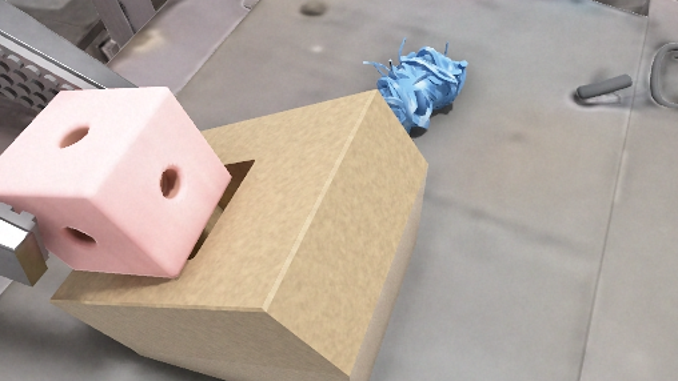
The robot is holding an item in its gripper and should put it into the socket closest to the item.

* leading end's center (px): (157, 222)
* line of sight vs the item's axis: 52.6°
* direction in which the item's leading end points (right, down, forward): [0.21, 0.64, 0.74]
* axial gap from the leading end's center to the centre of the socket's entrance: 4.3 mm
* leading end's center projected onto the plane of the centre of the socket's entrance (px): (170, 233)
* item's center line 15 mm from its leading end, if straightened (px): (105, 182)
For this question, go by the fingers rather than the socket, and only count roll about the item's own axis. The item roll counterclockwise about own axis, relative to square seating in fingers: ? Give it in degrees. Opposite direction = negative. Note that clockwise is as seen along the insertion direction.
6.6
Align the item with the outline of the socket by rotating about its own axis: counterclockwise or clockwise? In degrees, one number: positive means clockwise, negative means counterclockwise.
5.1
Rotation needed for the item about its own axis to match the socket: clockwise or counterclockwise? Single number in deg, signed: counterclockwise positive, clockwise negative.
-5.1
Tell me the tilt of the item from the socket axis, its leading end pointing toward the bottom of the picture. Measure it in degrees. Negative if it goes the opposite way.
6.4
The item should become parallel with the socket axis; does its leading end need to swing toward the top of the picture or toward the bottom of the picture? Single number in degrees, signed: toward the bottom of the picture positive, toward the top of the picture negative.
-6.4
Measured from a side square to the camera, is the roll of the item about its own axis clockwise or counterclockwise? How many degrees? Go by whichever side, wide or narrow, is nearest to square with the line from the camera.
counterclockwise, 31.3°
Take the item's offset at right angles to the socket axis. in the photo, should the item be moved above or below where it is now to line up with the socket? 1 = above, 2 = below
1
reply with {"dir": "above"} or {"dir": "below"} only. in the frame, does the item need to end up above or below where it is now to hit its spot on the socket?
{"dir": "above"}
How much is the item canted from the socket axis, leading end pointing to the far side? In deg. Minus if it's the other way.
14.8
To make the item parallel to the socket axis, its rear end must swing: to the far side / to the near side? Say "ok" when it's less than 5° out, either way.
far side
